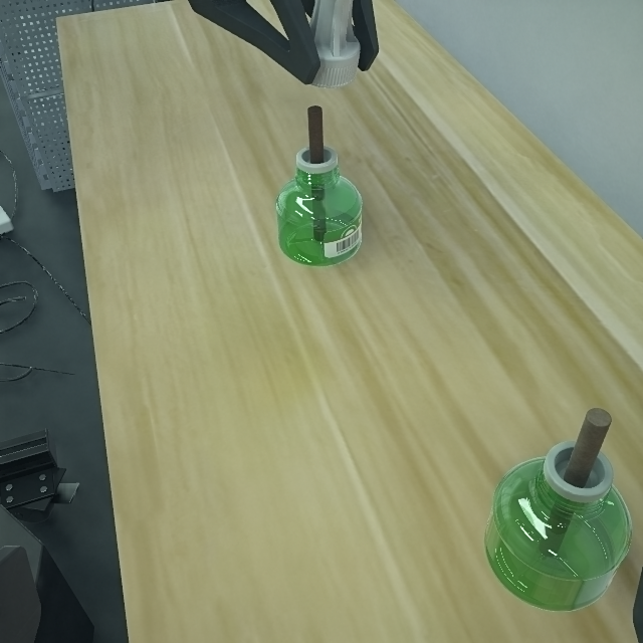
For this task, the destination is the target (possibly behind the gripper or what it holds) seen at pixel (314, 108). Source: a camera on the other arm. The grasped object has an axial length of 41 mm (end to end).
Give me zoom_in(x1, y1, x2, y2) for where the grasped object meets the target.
zoom_in(230, 0, 410, 180)
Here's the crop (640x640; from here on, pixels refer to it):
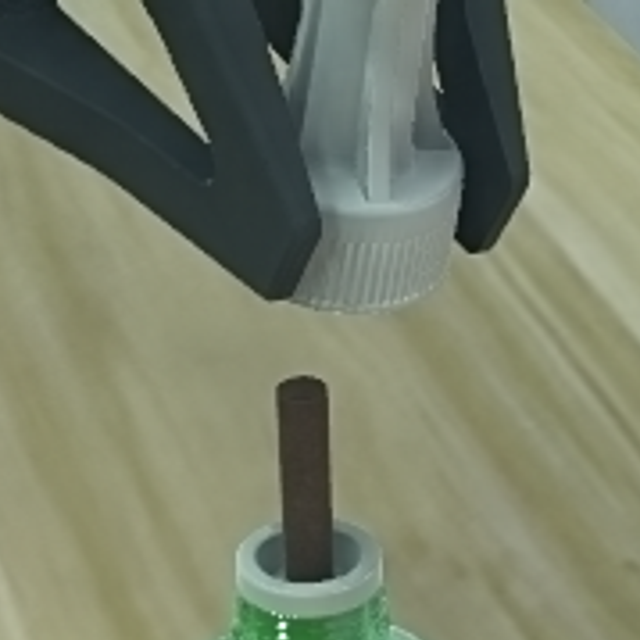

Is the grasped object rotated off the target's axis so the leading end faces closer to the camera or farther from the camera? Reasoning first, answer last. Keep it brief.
If it were straight, the grasped object would be seen about 65° from end-on
It's seen about 59° from end-on
Its upper end leans 65 - 59 = 6° closer to the camera, so its leading end points farther from the camera
=> farther

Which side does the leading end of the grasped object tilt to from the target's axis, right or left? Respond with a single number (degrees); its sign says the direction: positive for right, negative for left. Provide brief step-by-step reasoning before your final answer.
Leading end at (335, 249)
30 mm back along its center line: (367, 21)
If it were straight, that would be at (328, 7)
The difference has a component of 38.2 px right
At about 8.42 px/mm, that's 38.2 / 8.42 = 4.5 mm
Its upper end leans asin(4.5 / 30) = 9° that way, so its leading end points left
=> -9

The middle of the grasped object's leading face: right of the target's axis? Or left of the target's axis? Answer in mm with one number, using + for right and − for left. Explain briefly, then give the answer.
Leading end at (335, 249), target at (301, 387)
Gap along the axis ≈ 23.5 mm
Pushed straight on, it lands at (340, 417)
Its miss has a component of 38.1 px right
Scale that way ≈ 7.4 px/mm
Offset = 38.1 / 7.4 = 5.1 mm
=> 5.1

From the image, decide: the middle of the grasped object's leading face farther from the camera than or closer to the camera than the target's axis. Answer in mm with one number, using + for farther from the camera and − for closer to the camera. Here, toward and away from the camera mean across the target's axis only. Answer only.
-8.7

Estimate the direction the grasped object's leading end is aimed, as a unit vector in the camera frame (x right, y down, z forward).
[-0.12, 0.63, 0.77]

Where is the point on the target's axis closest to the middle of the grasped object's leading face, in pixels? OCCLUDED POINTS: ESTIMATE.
(294, 220)
